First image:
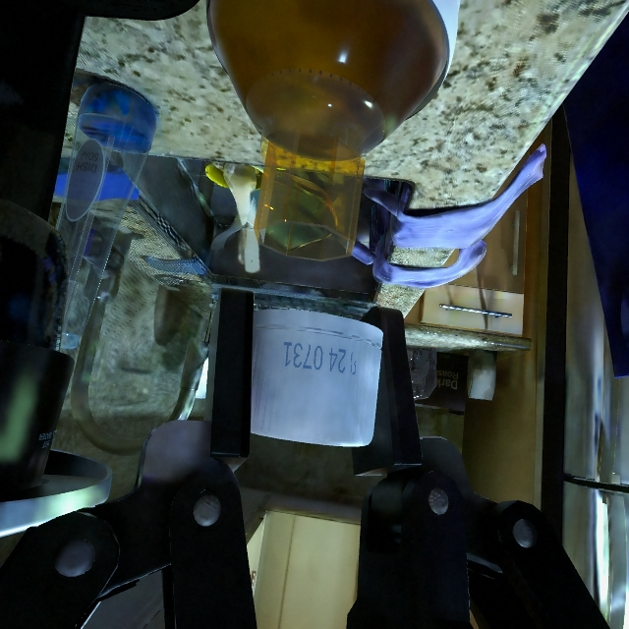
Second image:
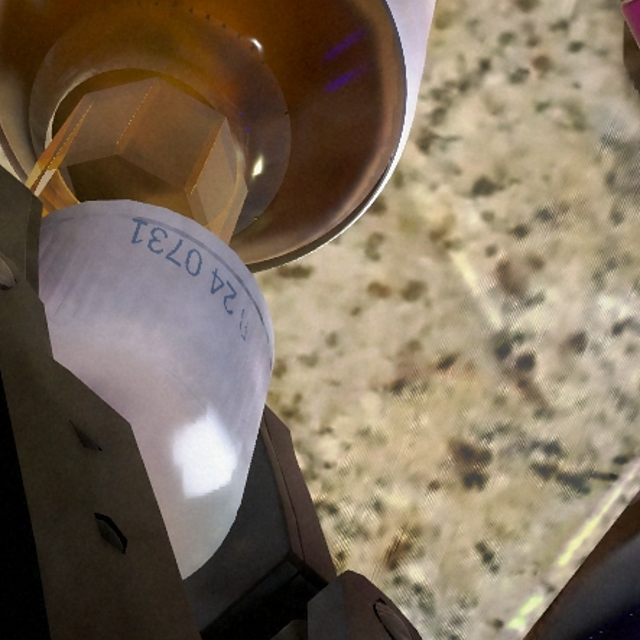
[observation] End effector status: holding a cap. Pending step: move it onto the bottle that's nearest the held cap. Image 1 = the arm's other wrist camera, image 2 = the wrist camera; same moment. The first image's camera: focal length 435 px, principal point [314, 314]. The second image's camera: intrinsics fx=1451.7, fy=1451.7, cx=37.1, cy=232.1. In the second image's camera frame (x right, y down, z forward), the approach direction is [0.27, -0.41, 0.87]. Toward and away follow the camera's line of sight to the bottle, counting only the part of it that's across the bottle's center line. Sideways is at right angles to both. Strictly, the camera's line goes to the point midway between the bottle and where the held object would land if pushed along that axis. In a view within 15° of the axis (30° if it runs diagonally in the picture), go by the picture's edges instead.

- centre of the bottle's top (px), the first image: [304, 243]
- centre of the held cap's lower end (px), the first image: [316, 325]
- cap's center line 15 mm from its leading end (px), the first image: [307, 391]
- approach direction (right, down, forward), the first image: [0.14, -0.97, 0.21]
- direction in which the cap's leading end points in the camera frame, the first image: [0.13, -0.97, 0.20]
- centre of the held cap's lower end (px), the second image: [125, 335]
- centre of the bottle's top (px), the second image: [109, 246]
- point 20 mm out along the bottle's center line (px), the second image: [65, 326]
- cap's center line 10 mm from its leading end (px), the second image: [102, 386]
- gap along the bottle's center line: 20.4 mm
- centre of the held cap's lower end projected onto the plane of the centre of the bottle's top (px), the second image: [164, 251]
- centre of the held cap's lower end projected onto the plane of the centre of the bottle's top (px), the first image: [328, 241]
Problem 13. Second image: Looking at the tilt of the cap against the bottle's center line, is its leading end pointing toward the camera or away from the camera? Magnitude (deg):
1° toward
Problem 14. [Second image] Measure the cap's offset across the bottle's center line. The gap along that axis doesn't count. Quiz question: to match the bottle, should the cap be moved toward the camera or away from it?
Away from it
